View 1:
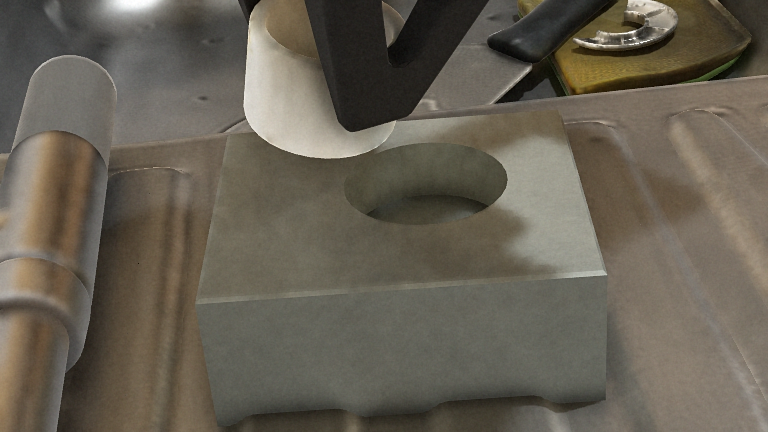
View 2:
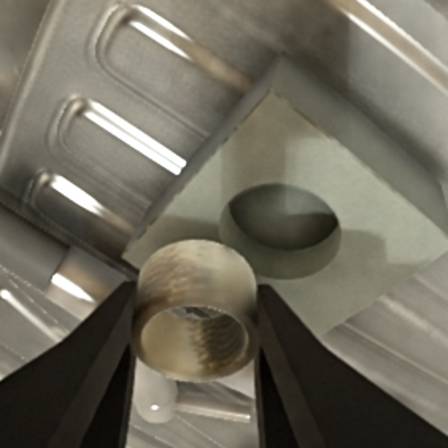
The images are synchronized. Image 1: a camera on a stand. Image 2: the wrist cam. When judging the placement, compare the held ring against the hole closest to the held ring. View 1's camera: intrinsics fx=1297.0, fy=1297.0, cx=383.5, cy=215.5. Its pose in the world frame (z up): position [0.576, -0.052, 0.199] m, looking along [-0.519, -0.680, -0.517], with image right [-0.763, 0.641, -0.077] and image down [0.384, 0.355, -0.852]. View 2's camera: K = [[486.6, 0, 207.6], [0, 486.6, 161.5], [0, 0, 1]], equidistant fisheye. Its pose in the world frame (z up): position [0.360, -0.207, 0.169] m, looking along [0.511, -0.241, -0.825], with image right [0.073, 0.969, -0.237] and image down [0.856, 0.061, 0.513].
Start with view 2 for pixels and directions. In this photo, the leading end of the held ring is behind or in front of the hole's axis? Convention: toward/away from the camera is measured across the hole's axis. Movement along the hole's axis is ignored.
Behind

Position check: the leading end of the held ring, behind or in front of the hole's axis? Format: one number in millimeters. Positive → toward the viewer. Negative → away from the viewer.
-13.5

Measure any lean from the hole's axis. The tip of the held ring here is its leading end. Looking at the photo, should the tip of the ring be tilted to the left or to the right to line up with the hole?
To the right.

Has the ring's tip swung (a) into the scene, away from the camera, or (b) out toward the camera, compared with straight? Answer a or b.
a
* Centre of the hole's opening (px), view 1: (425, 181)
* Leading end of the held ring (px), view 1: (319, 114)
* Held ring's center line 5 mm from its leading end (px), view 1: (322, 92)
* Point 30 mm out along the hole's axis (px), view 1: (415, 36)
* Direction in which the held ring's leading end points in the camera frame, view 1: [-0.12, 0.77, 0.63]
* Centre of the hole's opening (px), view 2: (279, 235)
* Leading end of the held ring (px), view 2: (197, 284)
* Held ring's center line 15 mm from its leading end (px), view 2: (195, 327)
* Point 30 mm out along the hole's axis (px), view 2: (260, 326)
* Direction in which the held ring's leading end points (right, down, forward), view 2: [0.01, -0.46, 0.89]
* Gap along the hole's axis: 11.4 mm
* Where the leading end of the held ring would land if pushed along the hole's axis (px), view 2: (207, 255)
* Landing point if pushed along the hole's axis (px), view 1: (325, 166)

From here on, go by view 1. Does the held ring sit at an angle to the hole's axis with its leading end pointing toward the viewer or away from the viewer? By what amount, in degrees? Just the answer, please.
9° away

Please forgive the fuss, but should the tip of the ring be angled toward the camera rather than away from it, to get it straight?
Yes

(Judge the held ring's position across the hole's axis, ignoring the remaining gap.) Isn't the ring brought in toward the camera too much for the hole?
No

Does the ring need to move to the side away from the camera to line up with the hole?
No

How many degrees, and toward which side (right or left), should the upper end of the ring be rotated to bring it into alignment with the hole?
11° to the left
